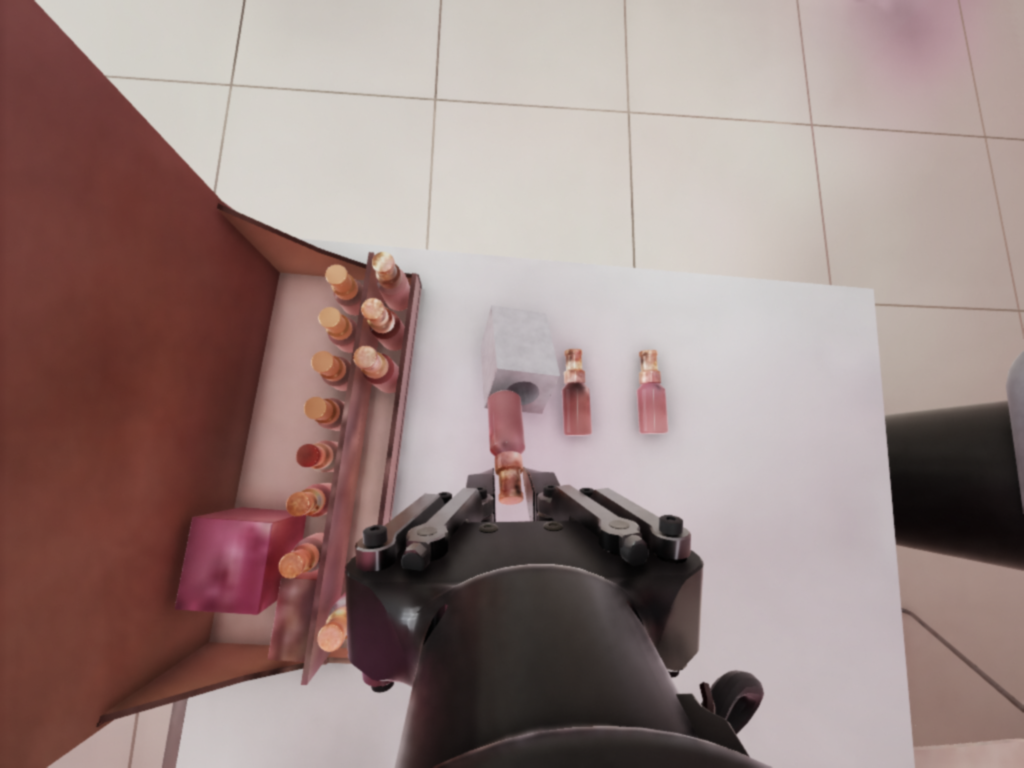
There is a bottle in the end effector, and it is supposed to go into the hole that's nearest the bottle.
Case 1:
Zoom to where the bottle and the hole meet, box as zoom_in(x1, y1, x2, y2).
zoom_in(400, 310, 610, 520)
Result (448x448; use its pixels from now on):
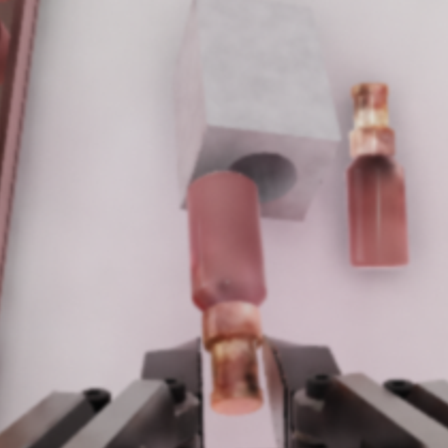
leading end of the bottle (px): [221, 187]
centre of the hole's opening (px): [260, 178]
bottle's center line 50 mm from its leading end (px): [235, 368]
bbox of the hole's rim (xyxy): [223, 152, 297, 203]
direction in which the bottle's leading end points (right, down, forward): [-0.07, -0.84, 0.54]
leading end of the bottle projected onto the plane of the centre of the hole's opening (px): [220, 175]
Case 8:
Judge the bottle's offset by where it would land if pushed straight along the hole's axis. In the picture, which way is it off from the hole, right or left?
left
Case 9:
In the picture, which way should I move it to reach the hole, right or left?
right
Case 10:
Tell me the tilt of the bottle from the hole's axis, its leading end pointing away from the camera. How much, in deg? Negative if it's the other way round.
-11
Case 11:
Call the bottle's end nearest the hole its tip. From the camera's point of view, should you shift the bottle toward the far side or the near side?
The far side
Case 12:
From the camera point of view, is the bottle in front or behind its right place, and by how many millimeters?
In front, 3 mm
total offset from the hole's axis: 11 mm
